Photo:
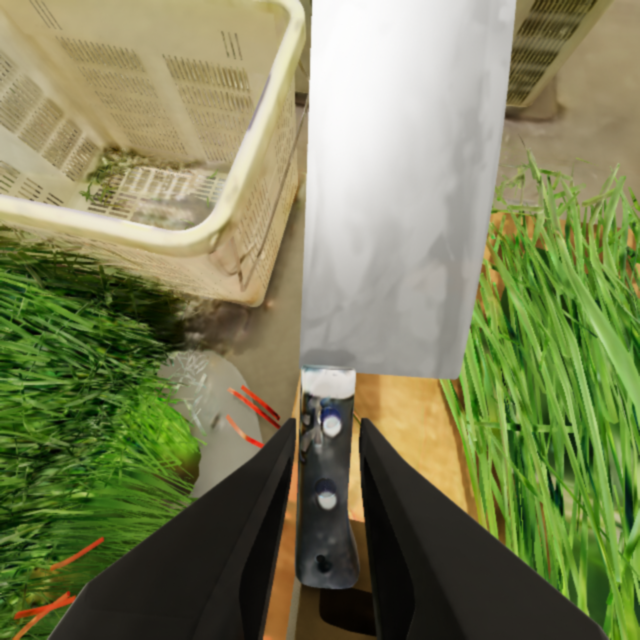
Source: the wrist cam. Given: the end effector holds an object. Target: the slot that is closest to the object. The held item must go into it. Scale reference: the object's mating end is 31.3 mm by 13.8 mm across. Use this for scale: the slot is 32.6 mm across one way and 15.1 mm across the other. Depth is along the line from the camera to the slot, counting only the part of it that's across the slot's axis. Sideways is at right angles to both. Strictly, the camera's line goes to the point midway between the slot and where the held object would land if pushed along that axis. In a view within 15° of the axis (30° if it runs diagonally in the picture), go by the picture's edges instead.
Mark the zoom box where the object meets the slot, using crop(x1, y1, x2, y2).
crop(140, 270, 510, 640)
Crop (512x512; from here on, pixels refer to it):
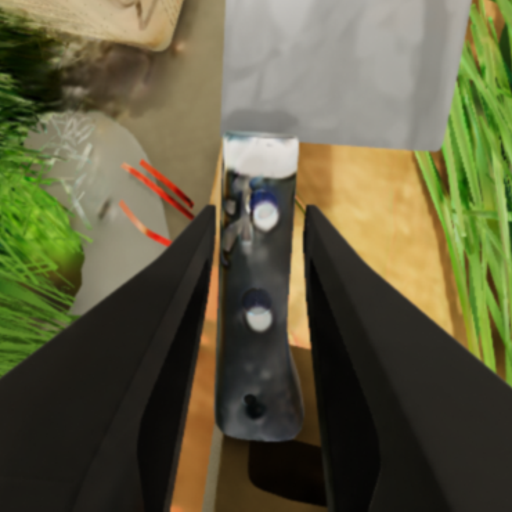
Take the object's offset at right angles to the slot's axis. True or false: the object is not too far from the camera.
False
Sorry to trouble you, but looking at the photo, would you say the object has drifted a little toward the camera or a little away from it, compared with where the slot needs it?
away
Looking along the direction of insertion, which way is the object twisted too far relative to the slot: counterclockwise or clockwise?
counterclockwise
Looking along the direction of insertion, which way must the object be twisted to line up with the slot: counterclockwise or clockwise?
clockwise
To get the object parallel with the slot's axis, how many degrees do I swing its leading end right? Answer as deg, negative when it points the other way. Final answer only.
-4
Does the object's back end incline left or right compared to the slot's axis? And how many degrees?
left, 4°
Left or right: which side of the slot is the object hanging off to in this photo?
left
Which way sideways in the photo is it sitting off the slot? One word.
left
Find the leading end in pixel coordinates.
(250, 426)
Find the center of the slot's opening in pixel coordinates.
(298, 469)
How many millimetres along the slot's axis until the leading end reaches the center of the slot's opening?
1.4 mm
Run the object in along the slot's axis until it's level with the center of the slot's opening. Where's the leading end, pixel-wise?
(250, 430)
